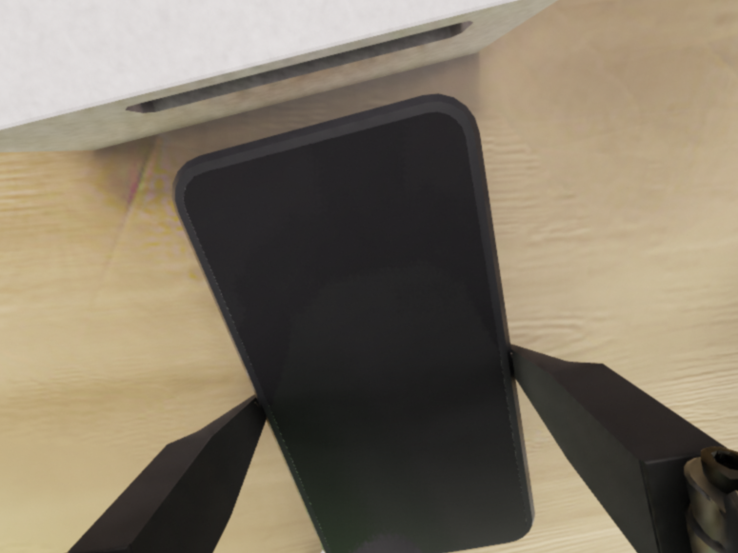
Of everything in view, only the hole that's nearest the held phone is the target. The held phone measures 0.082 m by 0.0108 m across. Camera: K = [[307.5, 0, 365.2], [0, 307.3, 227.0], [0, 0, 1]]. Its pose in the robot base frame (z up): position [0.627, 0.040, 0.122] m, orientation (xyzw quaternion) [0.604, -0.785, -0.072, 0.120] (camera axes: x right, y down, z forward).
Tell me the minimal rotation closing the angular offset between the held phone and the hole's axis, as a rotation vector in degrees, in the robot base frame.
[0, -1, 0]

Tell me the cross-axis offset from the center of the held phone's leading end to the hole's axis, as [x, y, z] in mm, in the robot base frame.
[0.0, -2.3, 1.9]

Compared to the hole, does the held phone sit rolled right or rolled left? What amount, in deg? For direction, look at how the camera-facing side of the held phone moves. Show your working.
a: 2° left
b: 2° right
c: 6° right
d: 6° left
Across its leading end, its midline runs from (186, 160) to (442, 91)
Matched to the hole, that would run from (179, 160) to (438, 93)
So it's rolled about 6° left
Final answer: d

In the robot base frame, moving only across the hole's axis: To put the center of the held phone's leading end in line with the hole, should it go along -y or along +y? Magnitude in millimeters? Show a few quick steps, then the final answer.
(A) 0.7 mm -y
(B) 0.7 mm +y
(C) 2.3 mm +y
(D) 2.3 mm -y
Move right ≈ 2.2 mm, along [0.00, -1.00, -0.04]
Move farther from the camera ≈ -2.0 mm, along [0.00, 0.04, -1.00]
y: 2.2 × -1.0 + -2.0 × 0.04 = -2.3 mm
Final answer: D

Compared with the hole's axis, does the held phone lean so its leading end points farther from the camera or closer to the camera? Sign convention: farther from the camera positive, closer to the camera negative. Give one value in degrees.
1

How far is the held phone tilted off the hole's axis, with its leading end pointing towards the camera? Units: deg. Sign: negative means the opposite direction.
-1

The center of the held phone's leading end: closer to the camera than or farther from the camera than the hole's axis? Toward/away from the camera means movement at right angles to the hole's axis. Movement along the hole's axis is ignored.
farther

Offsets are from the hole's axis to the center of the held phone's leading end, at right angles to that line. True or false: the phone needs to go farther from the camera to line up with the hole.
False

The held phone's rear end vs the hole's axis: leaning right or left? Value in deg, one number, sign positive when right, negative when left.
0
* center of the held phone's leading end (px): (310, 126)
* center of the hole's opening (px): (303, 68)
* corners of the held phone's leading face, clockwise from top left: (176, 161), (447, 88), (438, 93), (196, 159)
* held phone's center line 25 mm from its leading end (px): (336, 217)
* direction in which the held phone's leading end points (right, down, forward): [-0.25, -0.93, -0.27]
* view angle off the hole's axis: 77°
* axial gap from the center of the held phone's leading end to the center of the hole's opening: 13.0 mm
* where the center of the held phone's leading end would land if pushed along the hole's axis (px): (295, 73)
